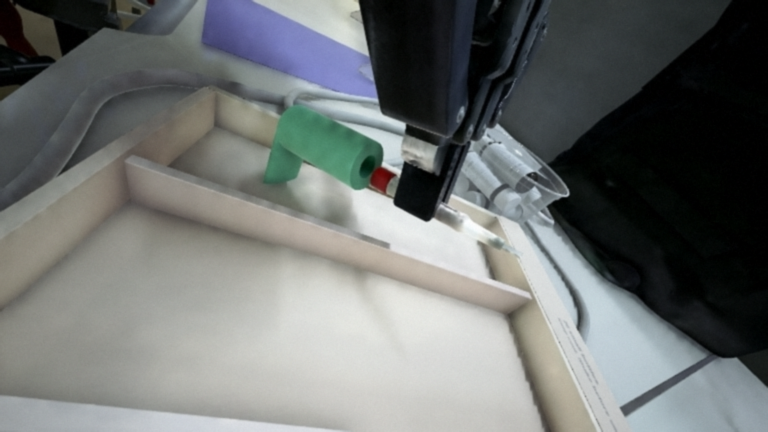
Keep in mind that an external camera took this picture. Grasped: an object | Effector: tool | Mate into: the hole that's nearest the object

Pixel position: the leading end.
[374, 175]
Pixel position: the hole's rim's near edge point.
[361, 163]
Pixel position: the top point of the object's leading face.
[379, 166]
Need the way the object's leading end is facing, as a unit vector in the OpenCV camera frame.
[-0.79, -0.48, 0.37]
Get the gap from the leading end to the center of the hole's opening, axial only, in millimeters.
2 mm
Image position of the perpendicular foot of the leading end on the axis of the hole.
[371, 168]
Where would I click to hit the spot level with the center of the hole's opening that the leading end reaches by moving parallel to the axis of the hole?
[371, 173]
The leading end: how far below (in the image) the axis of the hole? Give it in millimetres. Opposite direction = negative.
2
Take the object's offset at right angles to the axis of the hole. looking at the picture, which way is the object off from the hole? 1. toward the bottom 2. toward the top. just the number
1
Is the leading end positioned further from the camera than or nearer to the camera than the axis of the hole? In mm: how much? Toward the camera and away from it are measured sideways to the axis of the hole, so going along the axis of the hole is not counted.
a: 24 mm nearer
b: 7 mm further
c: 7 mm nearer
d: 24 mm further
b
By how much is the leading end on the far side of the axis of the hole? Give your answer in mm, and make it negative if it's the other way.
7
